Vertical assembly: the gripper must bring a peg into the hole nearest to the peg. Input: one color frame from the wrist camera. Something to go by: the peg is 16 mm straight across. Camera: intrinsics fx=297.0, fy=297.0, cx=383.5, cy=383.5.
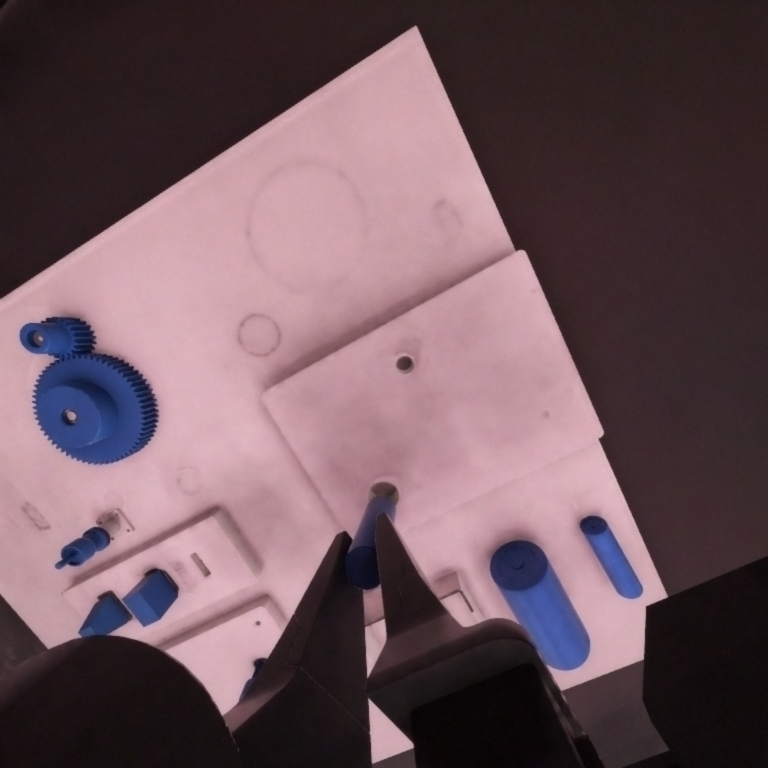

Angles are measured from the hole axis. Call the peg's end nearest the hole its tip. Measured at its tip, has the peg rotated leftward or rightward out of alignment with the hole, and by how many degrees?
Rightward, 5°
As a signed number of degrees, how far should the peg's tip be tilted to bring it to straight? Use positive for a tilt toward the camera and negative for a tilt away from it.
+10°
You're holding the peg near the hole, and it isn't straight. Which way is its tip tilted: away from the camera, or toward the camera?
away
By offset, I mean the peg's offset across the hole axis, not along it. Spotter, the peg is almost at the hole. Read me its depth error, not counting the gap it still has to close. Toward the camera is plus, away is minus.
-3.7 mm
